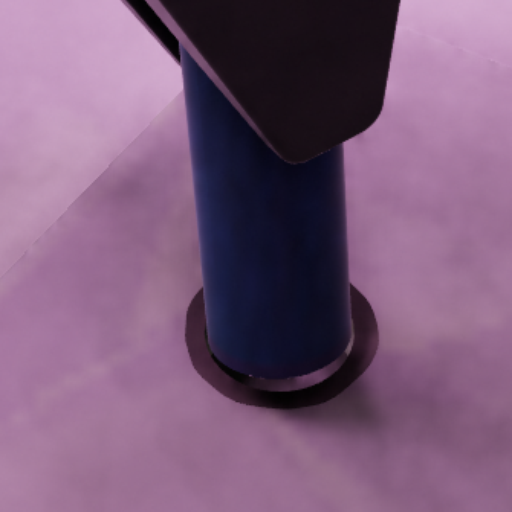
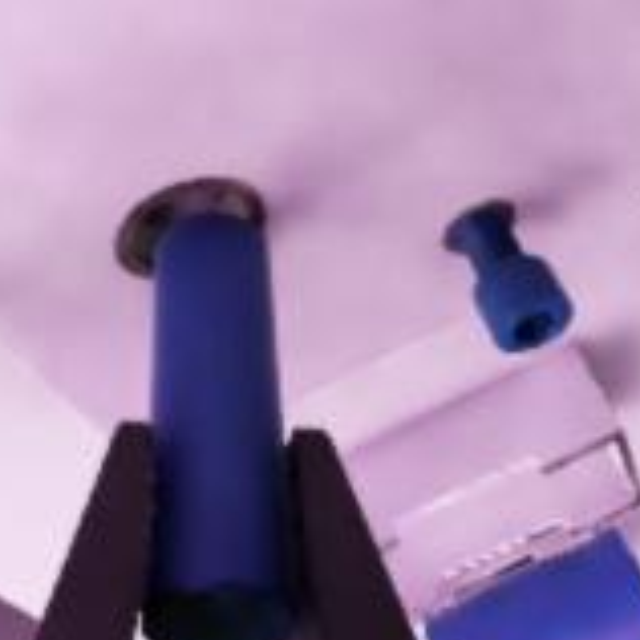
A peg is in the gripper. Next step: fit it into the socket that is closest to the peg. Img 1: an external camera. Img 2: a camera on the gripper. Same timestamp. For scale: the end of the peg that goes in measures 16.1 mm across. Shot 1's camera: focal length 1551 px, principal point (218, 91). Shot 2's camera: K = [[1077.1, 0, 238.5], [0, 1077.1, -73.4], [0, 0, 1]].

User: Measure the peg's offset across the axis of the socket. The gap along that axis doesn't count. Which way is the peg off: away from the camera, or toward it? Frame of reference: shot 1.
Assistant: toward
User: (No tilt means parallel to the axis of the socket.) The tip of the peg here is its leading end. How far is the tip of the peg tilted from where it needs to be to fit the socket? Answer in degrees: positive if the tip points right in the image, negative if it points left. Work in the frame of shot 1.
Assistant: +3°
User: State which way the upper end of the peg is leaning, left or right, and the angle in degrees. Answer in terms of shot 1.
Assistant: Left, 3 degrees
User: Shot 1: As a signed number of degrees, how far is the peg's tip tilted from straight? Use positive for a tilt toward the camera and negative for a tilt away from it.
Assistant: +14°
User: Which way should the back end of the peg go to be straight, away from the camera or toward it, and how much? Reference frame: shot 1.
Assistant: Toward the camera, 14 degrees.
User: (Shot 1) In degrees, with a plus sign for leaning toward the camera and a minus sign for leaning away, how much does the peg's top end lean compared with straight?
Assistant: -14°
